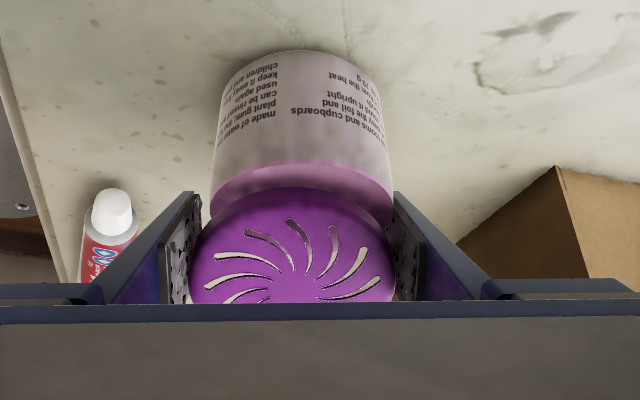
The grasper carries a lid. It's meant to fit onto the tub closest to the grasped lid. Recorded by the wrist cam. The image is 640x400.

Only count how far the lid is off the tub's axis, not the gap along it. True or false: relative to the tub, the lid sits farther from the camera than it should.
True

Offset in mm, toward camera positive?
-8.9 mm

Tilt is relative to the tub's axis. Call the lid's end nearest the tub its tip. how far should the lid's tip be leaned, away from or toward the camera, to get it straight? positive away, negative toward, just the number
-26°

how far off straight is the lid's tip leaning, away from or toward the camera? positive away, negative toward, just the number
+26°

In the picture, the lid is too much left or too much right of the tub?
Too much left

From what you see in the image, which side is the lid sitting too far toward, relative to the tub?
The left

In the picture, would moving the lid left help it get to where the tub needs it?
No
